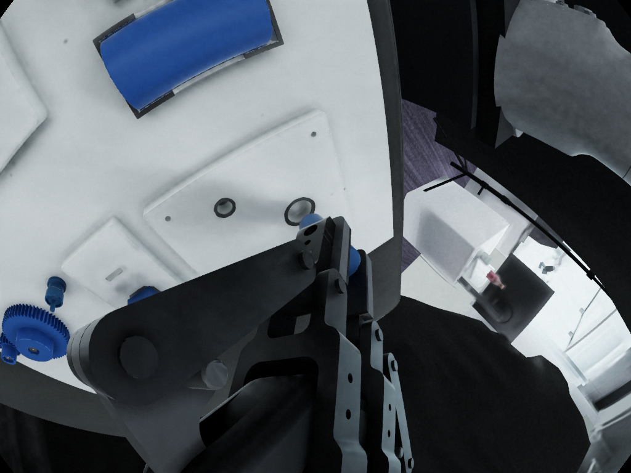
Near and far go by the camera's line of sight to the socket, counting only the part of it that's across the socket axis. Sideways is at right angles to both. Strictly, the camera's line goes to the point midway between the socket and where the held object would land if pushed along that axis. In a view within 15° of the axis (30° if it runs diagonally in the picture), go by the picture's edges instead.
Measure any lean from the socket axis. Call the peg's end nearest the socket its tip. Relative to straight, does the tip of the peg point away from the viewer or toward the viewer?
away
